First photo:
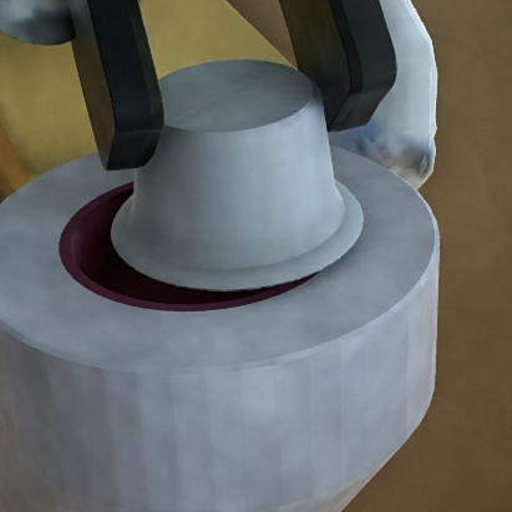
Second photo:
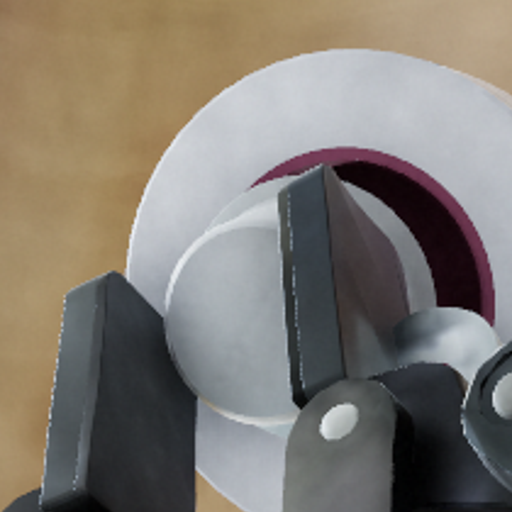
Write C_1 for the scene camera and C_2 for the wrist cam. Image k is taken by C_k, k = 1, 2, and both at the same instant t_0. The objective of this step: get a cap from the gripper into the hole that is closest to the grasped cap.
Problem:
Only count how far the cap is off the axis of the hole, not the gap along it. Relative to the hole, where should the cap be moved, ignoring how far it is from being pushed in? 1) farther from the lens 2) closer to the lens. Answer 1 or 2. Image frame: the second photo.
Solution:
2

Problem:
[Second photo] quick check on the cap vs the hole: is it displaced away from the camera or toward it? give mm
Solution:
away from the camera, 5.9 mm

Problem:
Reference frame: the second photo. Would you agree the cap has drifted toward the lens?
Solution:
No
